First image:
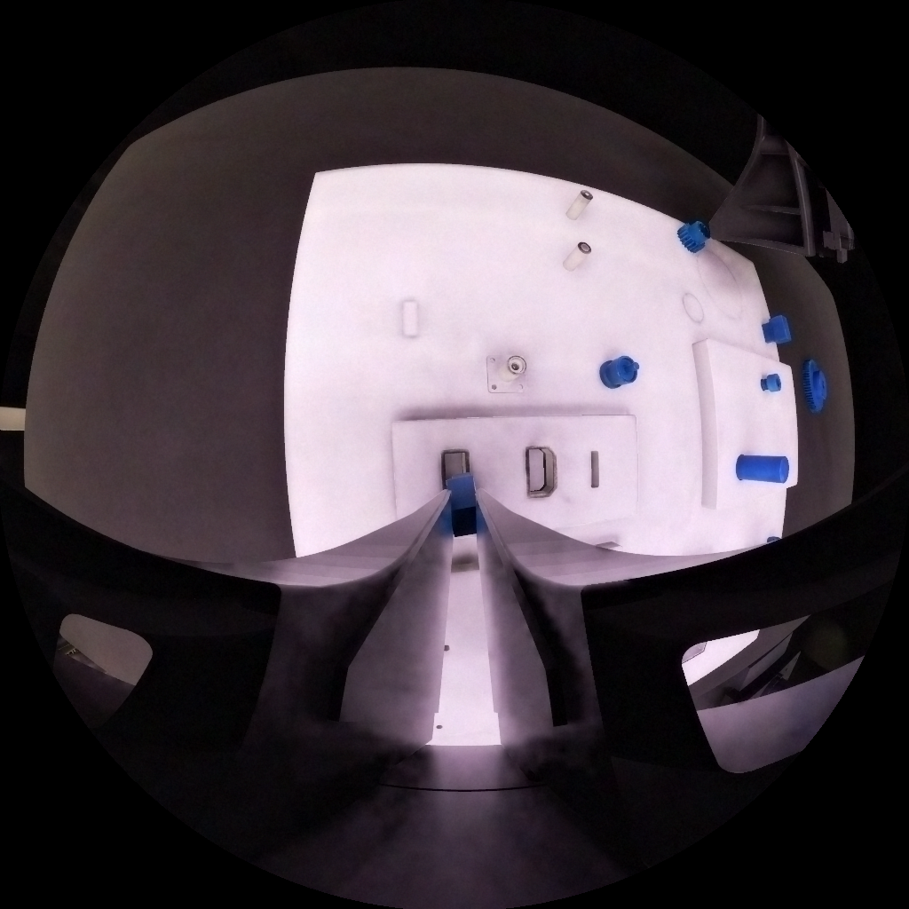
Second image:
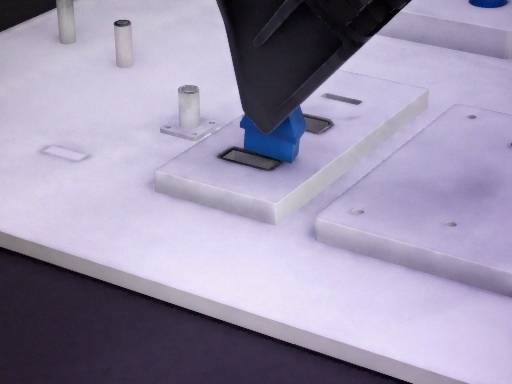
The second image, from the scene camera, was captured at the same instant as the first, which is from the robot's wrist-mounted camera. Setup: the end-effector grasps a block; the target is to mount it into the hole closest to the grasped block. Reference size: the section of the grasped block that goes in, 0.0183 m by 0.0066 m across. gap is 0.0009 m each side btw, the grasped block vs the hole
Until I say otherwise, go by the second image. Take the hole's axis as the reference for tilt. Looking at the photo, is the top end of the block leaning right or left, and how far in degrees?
Right, 4°

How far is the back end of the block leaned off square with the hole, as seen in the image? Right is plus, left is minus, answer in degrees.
4°

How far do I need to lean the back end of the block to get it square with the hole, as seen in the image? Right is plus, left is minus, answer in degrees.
-4°

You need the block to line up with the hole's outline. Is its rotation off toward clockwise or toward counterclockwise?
It's off toward counterclockwise.

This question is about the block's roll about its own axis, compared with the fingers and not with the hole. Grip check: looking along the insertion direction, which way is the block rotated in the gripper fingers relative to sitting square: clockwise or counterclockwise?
Counterclockwise

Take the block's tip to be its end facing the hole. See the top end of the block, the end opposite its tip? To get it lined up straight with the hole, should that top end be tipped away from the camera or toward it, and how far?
Away from the camera, 13 degrees.

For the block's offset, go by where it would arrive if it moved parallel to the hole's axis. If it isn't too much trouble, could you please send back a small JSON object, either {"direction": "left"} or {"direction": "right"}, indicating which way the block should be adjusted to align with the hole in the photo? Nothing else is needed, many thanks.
{"direction": "left"}

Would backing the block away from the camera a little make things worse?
No

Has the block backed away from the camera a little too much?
No

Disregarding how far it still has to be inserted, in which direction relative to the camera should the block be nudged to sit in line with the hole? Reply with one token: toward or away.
away
